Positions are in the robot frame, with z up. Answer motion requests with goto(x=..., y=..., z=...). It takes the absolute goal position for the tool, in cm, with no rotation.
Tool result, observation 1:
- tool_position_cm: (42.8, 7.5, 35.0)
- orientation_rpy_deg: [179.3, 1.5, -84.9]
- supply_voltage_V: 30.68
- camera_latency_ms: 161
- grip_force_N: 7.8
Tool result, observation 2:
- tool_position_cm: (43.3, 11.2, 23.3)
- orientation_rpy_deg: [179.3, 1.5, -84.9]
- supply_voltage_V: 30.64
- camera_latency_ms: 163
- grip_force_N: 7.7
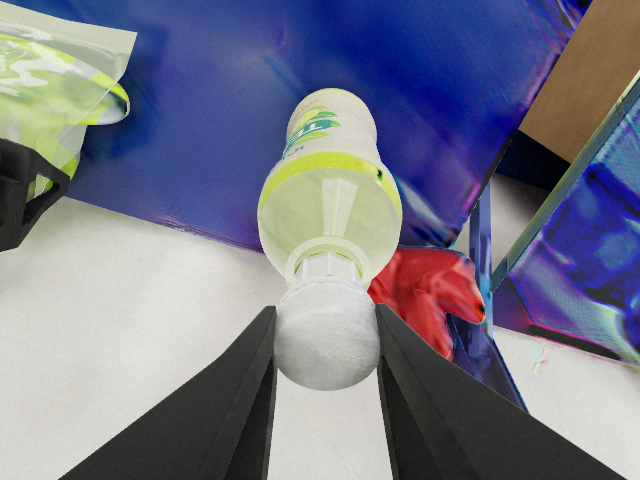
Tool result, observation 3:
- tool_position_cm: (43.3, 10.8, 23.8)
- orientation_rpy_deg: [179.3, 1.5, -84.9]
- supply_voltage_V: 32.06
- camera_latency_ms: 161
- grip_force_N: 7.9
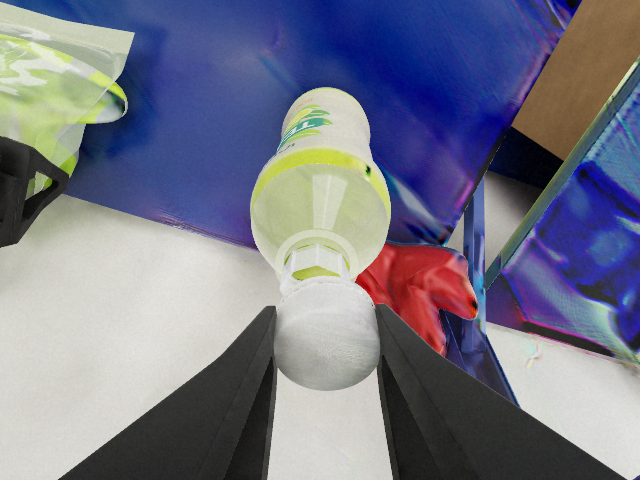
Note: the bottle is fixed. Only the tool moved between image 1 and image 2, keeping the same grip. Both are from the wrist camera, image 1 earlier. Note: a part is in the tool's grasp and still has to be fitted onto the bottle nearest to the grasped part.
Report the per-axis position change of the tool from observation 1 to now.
(0.5, 3.3, -11.2)
